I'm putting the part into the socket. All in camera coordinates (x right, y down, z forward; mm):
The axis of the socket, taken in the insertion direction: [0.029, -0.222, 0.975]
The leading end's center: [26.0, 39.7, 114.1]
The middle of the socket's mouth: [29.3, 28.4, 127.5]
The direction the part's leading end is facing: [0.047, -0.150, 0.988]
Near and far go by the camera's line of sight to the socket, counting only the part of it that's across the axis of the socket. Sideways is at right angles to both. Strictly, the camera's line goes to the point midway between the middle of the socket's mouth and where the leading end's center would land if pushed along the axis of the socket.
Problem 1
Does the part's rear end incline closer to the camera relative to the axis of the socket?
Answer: yes

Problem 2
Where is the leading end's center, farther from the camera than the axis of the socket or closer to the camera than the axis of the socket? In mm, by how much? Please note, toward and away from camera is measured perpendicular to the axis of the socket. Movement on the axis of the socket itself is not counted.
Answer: 6.4 mm farther

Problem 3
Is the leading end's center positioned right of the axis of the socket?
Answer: no
